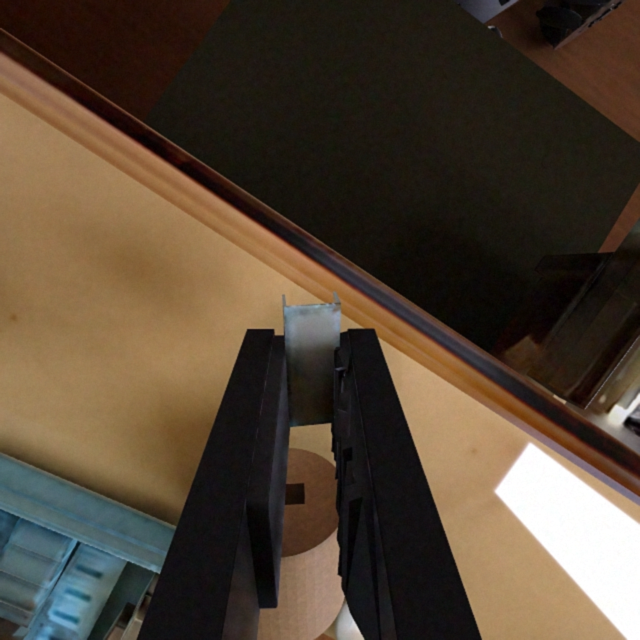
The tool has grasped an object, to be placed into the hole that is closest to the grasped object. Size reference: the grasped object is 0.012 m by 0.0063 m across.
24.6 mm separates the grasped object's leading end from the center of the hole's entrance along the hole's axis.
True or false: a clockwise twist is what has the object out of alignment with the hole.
False

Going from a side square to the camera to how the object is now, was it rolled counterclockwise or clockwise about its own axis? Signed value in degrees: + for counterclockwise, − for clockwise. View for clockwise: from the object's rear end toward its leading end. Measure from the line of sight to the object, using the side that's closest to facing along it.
7

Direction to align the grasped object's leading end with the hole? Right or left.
left

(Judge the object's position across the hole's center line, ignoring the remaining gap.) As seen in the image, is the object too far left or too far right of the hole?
Too far right

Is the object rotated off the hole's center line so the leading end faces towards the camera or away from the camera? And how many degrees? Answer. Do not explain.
away, 4°

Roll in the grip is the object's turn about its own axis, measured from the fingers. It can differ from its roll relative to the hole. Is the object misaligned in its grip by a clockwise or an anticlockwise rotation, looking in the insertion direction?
Anticlockwise

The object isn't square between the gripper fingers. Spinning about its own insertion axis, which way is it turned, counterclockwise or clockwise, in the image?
counterclockwise

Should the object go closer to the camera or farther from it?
Closer

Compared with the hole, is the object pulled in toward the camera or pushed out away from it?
Pushed out
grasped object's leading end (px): [311, 416]
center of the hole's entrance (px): [281, 494]
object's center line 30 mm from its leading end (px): [310, 311]
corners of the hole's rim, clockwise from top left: [259, 485], [304, 483], [305, 503], [257, 506]
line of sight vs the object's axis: 48°
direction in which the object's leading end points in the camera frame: [0.00, 0.88, 0.48]
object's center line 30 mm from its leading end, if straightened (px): [309, 307]
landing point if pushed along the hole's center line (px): [313, 487]
